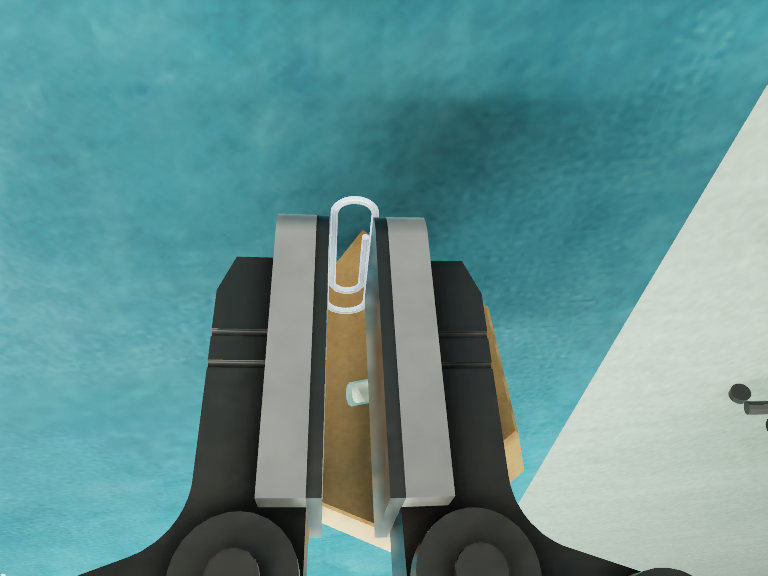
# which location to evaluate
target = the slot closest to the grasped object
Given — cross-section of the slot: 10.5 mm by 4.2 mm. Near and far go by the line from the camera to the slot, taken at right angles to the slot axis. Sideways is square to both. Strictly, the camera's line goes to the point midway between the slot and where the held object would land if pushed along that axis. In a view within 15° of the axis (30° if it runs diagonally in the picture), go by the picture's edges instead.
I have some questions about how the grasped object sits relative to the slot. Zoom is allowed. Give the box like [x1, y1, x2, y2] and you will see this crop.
[180, 140, 470, 430]
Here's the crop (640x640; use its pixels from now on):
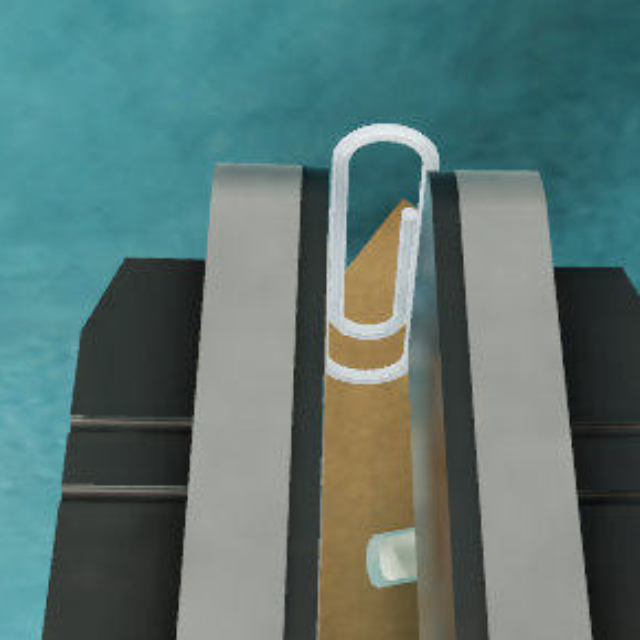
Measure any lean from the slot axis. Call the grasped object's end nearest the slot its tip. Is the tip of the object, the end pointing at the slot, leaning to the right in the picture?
No
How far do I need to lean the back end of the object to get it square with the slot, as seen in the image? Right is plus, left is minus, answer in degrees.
-15°
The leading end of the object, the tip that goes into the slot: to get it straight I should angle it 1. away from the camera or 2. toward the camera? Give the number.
2
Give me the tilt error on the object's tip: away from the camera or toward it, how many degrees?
Away from the camera, 9°
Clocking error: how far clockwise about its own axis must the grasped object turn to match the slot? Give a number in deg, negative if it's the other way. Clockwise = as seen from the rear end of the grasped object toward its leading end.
-5
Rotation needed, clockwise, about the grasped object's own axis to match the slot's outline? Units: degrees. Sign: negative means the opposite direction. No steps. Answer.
-5
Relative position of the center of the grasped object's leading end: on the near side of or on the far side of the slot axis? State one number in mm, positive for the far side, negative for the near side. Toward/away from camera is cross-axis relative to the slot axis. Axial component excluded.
+2
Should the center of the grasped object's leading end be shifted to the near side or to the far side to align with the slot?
near side
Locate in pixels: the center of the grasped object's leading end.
(364, 380)
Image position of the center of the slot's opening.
(439, 548)
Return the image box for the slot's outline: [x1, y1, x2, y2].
[379, 518, 499, 579]
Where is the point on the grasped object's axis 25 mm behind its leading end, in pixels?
(377, 159)
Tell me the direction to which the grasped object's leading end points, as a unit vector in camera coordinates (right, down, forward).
[-0.08, 0.56, 0.83]
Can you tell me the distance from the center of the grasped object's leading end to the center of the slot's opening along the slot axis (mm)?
24 mm
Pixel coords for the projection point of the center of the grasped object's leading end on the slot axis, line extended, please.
(364, 403)
